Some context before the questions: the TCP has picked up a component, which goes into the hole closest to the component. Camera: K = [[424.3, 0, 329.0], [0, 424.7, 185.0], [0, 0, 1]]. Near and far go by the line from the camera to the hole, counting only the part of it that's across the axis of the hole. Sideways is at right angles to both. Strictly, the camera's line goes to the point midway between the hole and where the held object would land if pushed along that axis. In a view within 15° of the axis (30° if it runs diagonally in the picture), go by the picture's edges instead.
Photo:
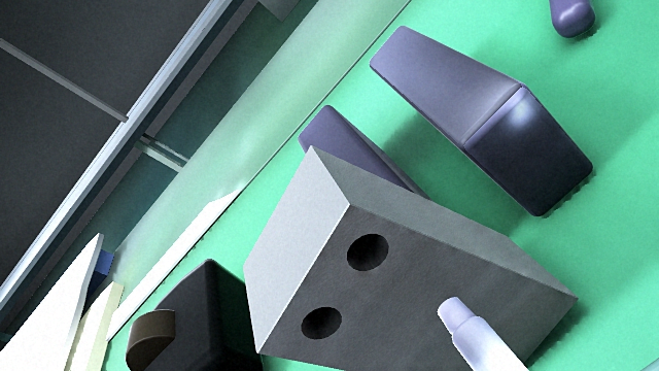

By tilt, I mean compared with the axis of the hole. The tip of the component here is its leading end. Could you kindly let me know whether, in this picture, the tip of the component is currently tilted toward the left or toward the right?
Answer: The tip is tilted toward the left.
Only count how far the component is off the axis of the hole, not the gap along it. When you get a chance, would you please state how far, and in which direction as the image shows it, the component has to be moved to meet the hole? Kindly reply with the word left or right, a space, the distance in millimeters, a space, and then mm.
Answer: left 8.8 mm
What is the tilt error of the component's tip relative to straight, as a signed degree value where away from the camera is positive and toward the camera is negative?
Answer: -10.0°
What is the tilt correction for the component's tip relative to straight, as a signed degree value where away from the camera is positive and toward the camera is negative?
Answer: +10.0°
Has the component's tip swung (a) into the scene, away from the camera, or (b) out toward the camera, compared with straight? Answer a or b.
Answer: b
